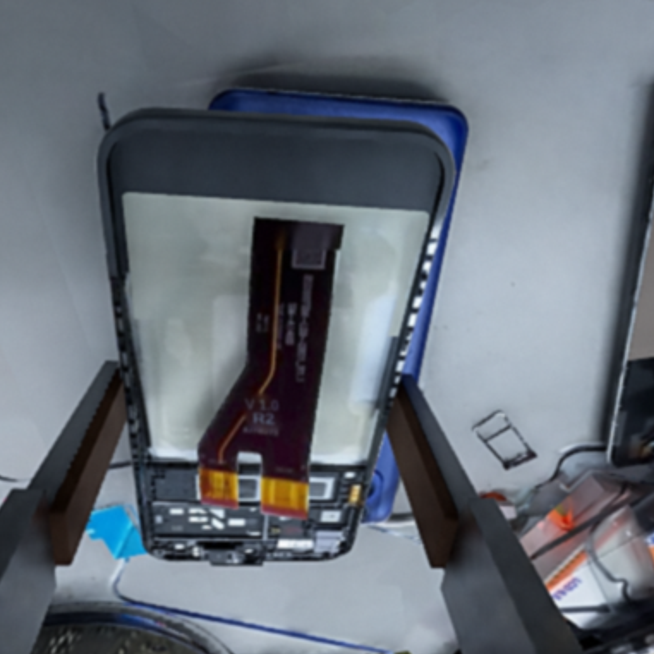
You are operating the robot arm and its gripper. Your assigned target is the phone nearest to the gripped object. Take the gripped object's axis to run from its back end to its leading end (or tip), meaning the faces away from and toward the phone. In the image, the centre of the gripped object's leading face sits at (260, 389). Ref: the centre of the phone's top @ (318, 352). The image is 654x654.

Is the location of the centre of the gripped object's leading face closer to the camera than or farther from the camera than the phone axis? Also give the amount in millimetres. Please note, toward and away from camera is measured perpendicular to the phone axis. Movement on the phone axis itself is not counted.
3.3 mm closer
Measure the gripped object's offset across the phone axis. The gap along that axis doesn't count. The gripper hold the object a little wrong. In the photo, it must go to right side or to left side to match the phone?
Right side
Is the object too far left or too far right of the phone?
left
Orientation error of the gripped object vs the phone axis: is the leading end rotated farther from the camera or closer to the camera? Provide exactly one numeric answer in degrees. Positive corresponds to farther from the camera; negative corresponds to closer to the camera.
-9
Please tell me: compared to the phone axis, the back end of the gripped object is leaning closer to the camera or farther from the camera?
farther
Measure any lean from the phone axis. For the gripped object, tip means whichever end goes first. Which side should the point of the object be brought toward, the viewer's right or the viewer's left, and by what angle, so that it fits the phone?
The viewer's left, 5°
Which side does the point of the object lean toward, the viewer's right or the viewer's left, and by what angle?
The viewer's right, 5°
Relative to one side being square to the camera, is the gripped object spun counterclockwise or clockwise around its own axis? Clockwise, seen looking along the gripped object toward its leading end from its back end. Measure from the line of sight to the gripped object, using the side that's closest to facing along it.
clockwise
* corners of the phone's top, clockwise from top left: (208, 90), (475, 110), (391, 526), (200, 532)
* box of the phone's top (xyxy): [200, 90, 475, 532]
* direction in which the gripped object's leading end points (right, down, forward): [-0.03, -0.51, 0.86]
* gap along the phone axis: 18.2 mm
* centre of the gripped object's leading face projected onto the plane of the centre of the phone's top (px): (258, 353)
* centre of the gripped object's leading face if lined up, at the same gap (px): (327, 387)
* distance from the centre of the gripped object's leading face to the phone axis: 19.5 mm
